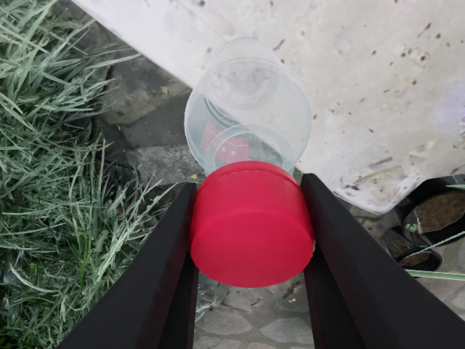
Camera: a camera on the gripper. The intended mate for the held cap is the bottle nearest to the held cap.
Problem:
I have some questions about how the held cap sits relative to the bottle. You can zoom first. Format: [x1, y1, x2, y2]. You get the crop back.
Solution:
[170, 110, 340, 280]
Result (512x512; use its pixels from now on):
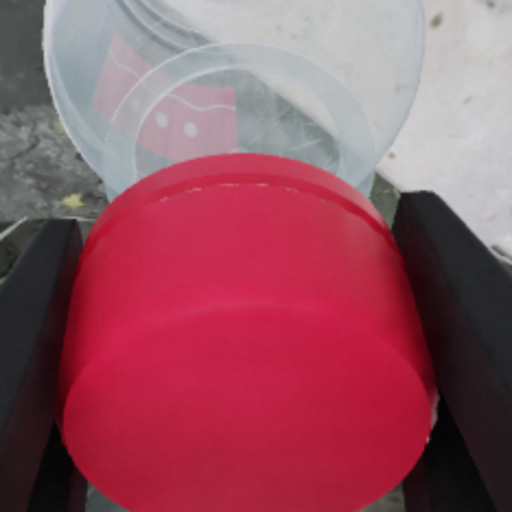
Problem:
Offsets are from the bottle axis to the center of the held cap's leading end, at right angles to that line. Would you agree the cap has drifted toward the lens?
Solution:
No
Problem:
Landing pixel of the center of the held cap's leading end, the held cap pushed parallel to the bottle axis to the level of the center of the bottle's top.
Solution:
(236, 257)
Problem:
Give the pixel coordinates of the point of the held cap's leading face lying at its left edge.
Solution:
(79, 293)
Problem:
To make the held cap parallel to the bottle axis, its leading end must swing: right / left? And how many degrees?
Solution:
0 degrees
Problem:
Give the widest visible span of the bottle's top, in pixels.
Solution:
241
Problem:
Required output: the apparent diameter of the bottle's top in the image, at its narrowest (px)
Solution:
195
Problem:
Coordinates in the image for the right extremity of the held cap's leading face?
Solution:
(399, 280)
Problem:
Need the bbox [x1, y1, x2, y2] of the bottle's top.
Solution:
[122, 145, 363, 339]
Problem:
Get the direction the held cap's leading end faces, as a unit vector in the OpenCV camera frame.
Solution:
[0.02, -0.58, 0.81]
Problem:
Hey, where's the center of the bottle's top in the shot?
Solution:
(241, 251)
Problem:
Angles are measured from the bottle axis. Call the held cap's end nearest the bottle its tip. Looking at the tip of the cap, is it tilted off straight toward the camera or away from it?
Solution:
Toward
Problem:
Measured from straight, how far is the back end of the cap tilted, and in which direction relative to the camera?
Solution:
4°, away from the camera
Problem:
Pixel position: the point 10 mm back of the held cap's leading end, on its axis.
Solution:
(241, 363)
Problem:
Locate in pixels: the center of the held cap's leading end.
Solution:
(237, 286)
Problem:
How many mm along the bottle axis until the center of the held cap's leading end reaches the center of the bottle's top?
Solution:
4.8 mm
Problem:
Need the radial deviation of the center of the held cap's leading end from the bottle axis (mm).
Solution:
1.0
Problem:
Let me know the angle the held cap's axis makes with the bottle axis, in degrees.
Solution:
4
